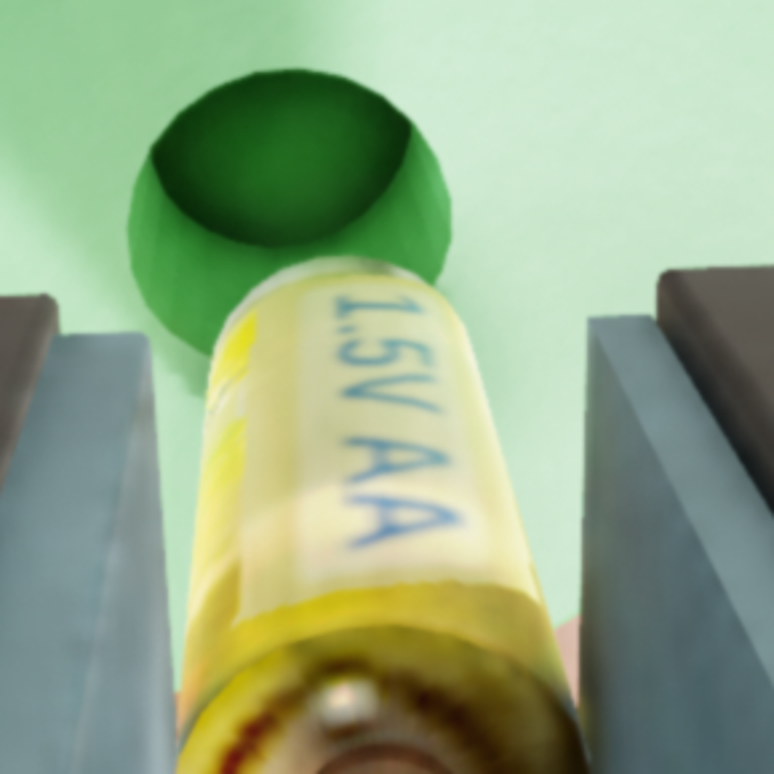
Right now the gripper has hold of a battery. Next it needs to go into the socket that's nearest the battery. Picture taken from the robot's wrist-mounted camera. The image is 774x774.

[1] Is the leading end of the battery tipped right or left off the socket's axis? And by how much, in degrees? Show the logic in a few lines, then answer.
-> Leading end at (342, 380)
30 mm back along its center line: (366, 623)
If it were straight, that would be at (378, 615)
The difference has a component of 12.3 px left
At about 25.12 px/mm, that's 12.3 / 25.12 = 0.5 mm
Its tail end leans asin(0.5 / 30) = 1° that way, so its leading end points right
So: Right, 1°
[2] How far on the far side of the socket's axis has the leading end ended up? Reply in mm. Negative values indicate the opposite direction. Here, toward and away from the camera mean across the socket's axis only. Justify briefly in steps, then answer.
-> Leading end at (342, 380), socket at (290, 234)
Gap along the axis ≈ 1.3 mm
Pushed straight in, it lands at (341, 373)
Its miss has a component of 144.7 px to the far side
Scale that way ≈ 18.13 px/mm
Offset = 144.7 / 18.13 = 8.0 mm
So: 8.0
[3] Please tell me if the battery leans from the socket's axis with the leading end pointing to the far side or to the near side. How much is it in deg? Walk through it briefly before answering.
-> Leading end at (342, 380)
30 mm back along its center line: (366, 623)
If it were straight, that would be at (378, 615)
The difference has a component of 6.4 px to the far side
At about 22.71 px/mm, that's 6.4 / 22.71 = 0.3 mm
Its tail end leans asin(0.3 / 30) = 1° that way, so its leading end points to the near side
So: Near side, 1°
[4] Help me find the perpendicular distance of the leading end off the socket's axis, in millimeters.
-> 8.2 mm
